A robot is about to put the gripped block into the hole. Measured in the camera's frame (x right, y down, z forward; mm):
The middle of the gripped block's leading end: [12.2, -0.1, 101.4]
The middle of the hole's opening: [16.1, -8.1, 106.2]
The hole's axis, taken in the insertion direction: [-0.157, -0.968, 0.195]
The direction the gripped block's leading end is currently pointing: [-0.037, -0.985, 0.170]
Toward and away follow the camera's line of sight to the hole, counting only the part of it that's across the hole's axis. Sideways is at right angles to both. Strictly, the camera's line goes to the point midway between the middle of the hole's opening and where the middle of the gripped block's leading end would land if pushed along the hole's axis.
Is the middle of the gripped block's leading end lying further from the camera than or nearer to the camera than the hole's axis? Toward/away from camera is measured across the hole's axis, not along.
Nearer
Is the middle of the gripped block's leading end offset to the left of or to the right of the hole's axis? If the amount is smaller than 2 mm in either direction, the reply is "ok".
Left
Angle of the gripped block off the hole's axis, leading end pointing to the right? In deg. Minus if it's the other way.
7
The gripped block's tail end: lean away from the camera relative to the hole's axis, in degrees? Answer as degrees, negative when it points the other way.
0
